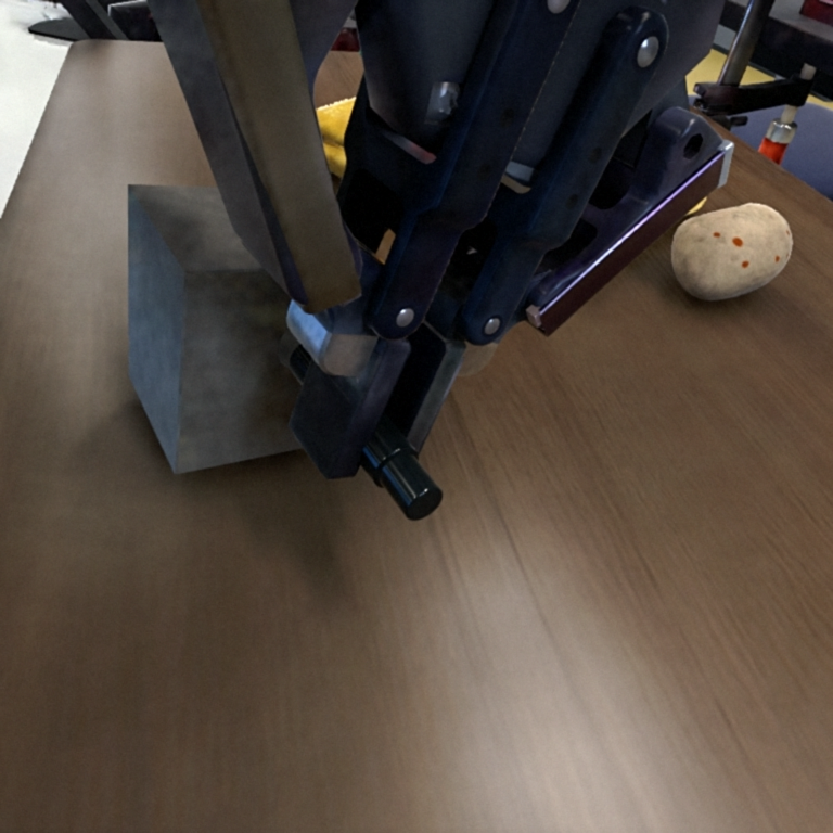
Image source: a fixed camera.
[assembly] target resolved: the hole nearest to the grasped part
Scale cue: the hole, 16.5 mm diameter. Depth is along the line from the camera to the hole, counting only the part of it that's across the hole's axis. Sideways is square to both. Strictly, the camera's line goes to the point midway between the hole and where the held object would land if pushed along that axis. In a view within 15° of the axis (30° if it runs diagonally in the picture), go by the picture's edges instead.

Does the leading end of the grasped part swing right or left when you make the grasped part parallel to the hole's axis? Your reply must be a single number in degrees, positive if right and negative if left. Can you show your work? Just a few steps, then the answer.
Leading end at (309, 357)
50 mm back along its center line: (410, 485)
If it were straight, that would be at (407, 486)
The difference has a component of 2.5 px right
At about 4.58 px/mm, that's 2.5 / 4.58 = 0.5 mm
Its back end leans asin(0.5 / 50) = 1° that way, so its leading end points left
=> +1
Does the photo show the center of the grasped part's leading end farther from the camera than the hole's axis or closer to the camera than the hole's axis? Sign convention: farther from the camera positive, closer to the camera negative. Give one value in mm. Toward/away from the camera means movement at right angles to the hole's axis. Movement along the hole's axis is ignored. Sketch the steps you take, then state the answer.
Leading end at (309, 357), hole at (306, 344)
Gap along the axis ≈ 5.1 mm
Pushed straight in, it lands at (301, 346)
Its miss has a component of 1.7 px closer to the camera
Scale that way ≈ 2.76 px/mm
Offset = 1.7 / 2.76 = 0.6 mm
=> -0.6
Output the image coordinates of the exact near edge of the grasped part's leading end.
(299, 343)
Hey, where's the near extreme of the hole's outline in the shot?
(292, 325)
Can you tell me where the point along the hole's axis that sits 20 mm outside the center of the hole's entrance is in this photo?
(340, 389)
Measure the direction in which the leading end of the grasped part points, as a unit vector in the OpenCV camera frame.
[-0.53, -0.61, 0.58]
